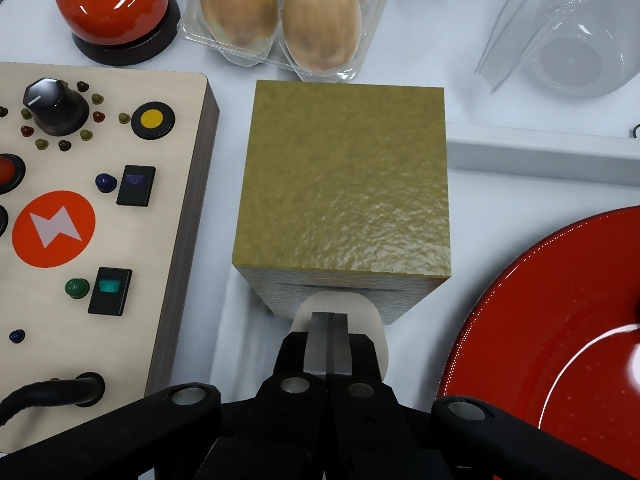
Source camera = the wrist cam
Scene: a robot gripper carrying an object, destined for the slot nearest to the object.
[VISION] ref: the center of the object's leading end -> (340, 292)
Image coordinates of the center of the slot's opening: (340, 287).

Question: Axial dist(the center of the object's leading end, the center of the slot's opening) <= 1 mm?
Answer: yes
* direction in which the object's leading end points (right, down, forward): [0.07, -0.94, 0.32]
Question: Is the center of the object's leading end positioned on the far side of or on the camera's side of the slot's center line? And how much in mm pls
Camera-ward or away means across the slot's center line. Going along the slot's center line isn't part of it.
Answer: far side, 5.8 mm
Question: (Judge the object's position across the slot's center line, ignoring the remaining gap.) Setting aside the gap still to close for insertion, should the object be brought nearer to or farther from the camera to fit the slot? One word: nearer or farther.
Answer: nearer
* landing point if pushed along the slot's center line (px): (340, 291)
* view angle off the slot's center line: 78 degrees
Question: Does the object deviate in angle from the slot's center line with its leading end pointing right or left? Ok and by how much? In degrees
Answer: right, 1 degree
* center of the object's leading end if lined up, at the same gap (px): (340, 288)
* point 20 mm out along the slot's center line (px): (337, 355)
